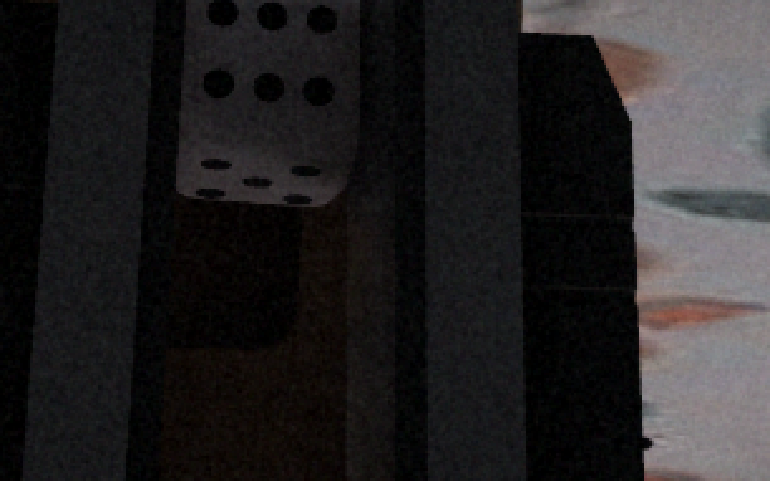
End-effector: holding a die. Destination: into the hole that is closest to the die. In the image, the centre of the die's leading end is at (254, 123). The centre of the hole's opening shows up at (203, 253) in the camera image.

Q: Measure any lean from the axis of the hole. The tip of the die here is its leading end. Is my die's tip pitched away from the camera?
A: Yes.
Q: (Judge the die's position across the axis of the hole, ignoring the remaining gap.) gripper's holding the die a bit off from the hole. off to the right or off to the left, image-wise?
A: to the right
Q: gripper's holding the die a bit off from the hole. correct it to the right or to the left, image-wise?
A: to the left
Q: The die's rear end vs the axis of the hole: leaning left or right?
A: right
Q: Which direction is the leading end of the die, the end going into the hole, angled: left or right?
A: left
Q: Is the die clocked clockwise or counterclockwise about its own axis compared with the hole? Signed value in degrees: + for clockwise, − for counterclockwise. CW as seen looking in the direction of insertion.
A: -1
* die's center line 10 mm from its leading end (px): (267, 65)
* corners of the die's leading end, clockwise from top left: (170, 32), (347, 46), (340, 216), (158, 203)
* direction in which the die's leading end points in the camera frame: [-0.13, 0.33, 0.93]
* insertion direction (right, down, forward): [0.04, 0.34, 0.94]
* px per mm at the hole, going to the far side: 12.8
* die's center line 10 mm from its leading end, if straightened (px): (239, 63)
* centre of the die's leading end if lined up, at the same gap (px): (159, 132)
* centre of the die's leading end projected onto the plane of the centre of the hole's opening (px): (285, 246)
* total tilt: 10°
